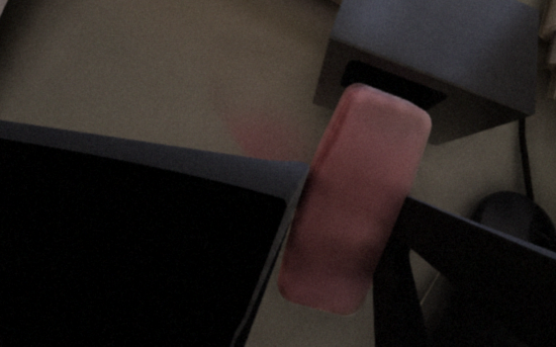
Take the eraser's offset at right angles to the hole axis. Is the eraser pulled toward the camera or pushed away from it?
pulled
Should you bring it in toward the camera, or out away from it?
Out away from it
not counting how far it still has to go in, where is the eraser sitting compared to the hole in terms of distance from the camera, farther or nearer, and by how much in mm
nearer, 7 mm
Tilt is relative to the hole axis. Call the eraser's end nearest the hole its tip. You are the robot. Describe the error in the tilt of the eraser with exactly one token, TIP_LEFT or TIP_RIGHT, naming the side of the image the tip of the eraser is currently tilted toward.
TIP_RIGHT
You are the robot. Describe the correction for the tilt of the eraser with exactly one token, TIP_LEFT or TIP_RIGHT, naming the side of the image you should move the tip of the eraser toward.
TIP_LEFT
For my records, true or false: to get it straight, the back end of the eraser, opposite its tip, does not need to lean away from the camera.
True
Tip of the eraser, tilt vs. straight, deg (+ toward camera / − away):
29°
